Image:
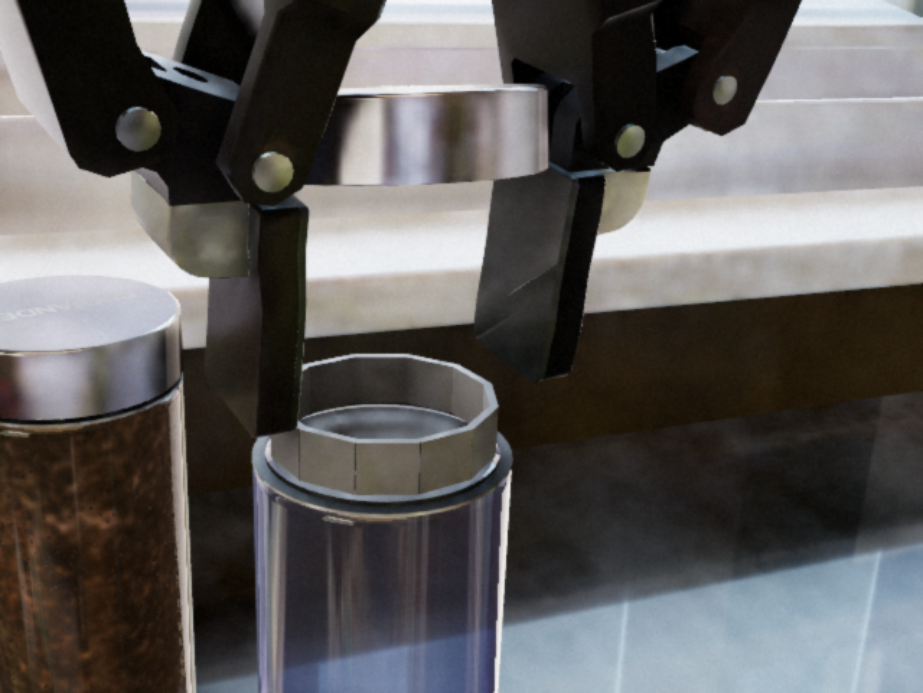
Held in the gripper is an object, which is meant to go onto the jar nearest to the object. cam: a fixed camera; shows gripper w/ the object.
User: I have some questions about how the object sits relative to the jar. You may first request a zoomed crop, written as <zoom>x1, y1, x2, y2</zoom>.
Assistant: <zoom>60, 0, 600, 540</zoom>
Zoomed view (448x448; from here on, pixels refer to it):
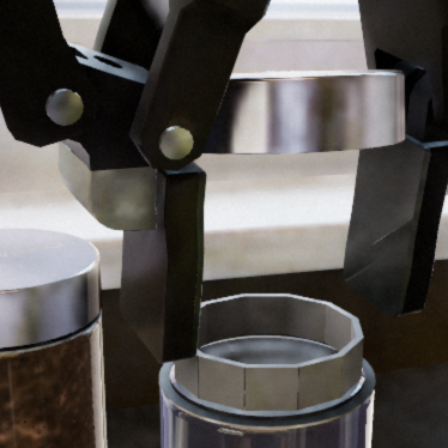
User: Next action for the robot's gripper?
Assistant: Swing the object's rear end 4° right and 8° toward the camera, pivoting on its lower end. Move the object 2.9 mm left and 1.2 mm toward the camera. Then guide it straight on.
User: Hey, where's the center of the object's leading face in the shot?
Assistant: [288, 142]
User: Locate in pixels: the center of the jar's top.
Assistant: [268, 327]
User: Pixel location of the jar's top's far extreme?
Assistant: [270, 292]
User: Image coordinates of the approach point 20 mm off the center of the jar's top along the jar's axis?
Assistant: [270, 230]
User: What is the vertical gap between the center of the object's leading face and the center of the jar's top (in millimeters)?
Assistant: 36.8
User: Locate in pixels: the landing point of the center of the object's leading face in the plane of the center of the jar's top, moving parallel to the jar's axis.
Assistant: [283, 325]
